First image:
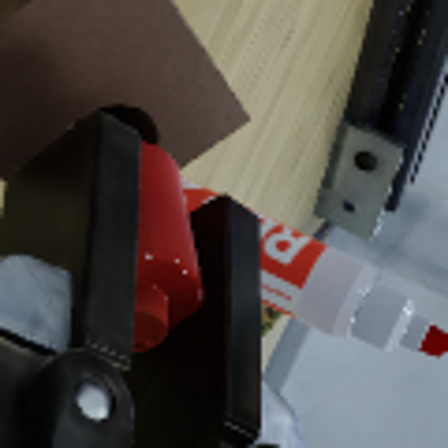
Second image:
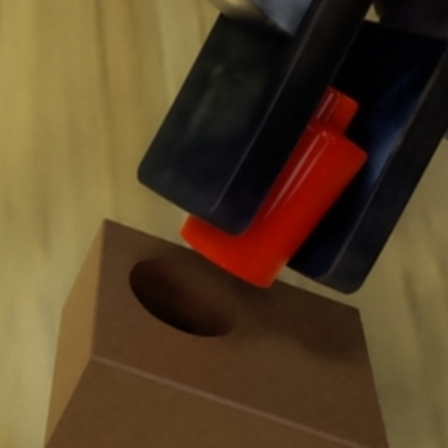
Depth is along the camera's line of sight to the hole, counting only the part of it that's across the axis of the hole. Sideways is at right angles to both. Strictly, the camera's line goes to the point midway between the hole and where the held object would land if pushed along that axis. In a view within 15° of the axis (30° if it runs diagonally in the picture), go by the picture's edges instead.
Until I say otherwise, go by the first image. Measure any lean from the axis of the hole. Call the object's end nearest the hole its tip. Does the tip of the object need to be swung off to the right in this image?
No.
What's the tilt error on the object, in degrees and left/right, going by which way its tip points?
19° right
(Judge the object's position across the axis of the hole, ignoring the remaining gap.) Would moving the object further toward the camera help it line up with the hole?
No
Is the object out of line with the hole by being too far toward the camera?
Yes
